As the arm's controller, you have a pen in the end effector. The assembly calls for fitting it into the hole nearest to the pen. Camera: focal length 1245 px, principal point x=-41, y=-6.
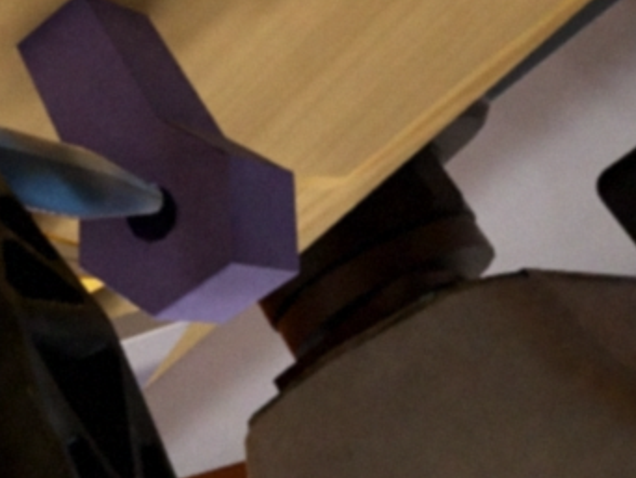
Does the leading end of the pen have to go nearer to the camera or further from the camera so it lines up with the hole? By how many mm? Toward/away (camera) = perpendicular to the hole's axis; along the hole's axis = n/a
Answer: Further, 5 mm
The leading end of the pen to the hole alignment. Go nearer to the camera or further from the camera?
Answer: Further
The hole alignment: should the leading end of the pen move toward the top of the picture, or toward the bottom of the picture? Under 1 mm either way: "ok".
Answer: Down
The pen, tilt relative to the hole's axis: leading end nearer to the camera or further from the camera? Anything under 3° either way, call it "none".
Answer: none
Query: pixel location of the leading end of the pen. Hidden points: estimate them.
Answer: x=151, y=199
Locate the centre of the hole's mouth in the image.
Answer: x=151, y=213
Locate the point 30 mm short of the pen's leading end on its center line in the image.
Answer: x=31, y=175
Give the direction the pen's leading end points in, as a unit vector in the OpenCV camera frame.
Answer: [0.65, 0.23, 0.73]
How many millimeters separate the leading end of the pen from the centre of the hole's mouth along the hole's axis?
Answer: 8 mm
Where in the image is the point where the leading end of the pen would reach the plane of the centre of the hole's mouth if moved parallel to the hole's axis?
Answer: x=178, y=205
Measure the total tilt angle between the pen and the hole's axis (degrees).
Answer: 1.2°
